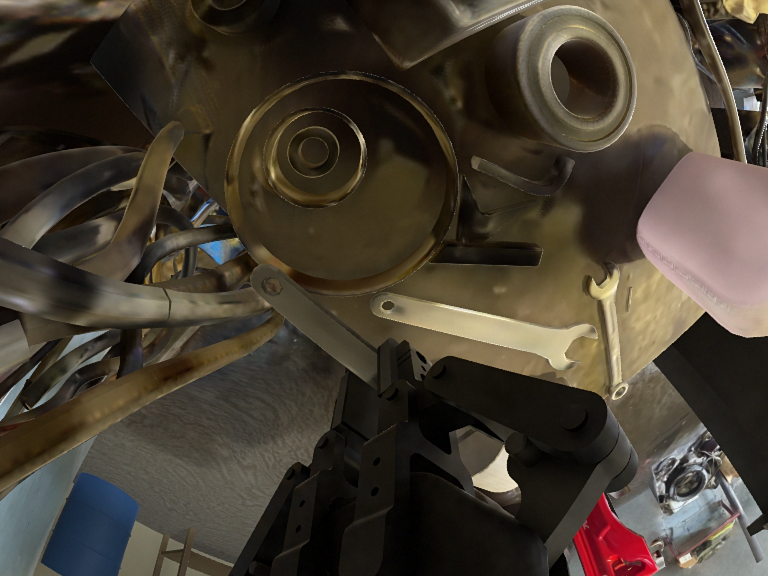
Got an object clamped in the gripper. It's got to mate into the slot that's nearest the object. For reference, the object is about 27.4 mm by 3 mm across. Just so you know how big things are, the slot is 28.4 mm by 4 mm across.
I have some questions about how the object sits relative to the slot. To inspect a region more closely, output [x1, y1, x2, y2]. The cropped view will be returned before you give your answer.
[290, 300, 530, 540]
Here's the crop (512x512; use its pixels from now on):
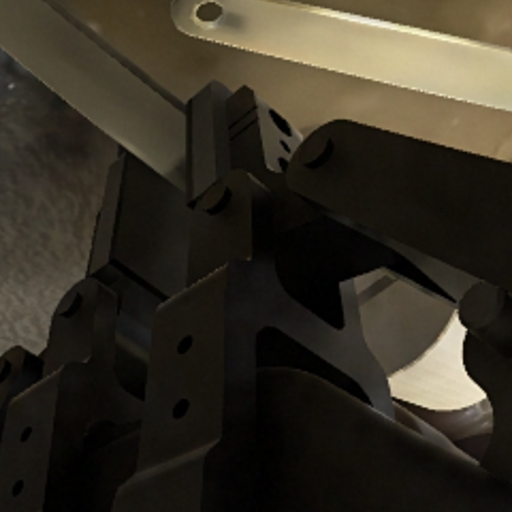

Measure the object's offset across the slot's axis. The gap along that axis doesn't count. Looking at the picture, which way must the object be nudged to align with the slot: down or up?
Up

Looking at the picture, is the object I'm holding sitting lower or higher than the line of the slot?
lower

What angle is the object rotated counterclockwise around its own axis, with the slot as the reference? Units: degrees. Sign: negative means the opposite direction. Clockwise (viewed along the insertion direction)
-4

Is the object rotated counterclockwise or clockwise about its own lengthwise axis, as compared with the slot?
clockwise

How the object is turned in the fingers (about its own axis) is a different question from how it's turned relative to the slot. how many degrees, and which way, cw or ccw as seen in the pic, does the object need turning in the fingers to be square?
6° ccw

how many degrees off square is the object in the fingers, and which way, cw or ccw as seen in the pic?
6° cw

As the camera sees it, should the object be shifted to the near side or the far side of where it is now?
the far side

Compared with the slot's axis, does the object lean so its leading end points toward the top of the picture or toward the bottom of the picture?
down

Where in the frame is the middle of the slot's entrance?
(381, 284)

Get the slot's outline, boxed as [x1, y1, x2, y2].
[339, 249, 425, 318]

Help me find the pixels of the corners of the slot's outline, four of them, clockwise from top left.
(339, 306), (420, 249), (425, 260), (342, 318)

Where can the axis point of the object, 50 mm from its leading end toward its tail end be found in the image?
(241, 193)

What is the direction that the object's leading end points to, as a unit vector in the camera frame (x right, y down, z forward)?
[0.69, 0.64, 0.34]

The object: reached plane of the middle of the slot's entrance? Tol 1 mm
no

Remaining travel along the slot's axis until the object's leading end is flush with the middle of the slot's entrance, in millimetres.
6.7 mm

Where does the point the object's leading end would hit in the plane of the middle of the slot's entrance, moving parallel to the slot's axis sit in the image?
(387, 296)
